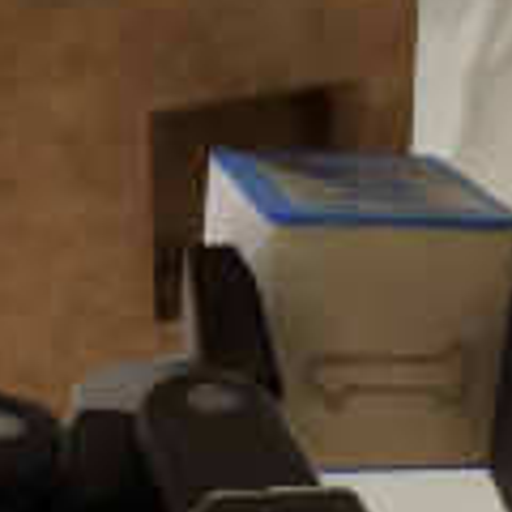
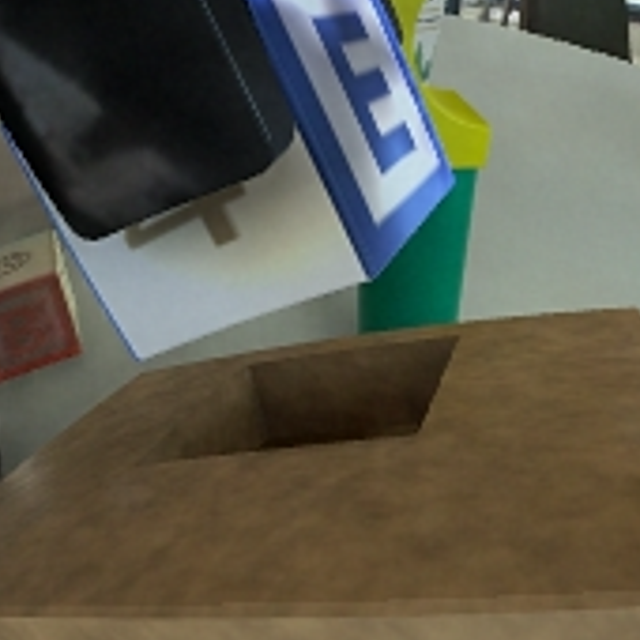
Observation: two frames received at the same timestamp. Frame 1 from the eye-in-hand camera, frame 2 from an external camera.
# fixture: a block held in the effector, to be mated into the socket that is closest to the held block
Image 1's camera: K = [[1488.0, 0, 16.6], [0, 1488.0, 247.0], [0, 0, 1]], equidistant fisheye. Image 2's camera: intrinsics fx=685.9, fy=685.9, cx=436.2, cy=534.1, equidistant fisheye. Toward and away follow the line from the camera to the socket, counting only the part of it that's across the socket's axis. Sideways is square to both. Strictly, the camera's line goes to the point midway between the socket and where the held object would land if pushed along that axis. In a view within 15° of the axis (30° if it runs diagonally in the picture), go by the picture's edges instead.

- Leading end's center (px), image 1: (314, 265)
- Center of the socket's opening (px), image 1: (261, 202)
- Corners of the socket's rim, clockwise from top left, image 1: (148, 111), (369, 76), (361, 282), (154, 324)
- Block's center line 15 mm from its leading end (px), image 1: (349, 304)
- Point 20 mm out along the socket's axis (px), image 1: (325, 269)
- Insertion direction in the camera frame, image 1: [-0.26, -0.44, 0.86]
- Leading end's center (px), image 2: (303, 262)
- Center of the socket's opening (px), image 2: (310, 391)
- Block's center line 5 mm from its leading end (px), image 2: (283, 223)
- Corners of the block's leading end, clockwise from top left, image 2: (134, 365), (257, 253), (458, 183), (379, 279)
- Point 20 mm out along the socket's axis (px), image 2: (270, 222)
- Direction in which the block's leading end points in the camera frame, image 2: [0.36, 0.72, 0.60]
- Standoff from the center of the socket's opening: 14.8 mm
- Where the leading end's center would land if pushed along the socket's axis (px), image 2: (331, 385)
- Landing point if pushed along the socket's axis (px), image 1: (268, 216)
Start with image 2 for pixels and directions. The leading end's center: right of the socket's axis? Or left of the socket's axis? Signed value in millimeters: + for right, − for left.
2.5
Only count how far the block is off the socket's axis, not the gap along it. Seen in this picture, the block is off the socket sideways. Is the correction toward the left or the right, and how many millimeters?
Toward the left, 2.5 mm
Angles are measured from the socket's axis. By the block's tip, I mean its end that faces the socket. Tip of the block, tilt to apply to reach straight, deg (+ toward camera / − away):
5°
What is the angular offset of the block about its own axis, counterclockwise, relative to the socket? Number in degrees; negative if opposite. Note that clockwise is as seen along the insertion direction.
-8
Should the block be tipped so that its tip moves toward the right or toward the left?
Its tip should move toward the left.
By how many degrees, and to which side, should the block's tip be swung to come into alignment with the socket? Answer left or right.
13 degrees, left
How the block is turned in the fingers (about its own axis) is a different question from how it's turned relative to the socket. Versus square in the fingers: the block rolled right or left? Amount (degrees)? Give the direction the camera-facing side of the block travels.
1° left
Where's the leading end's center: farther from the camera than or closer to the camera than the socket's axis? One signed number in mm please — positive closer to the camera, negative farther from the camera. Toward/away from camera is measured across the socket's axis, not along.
0.0
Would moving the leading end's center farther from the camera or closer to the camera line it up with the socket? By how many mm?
0.0 mm
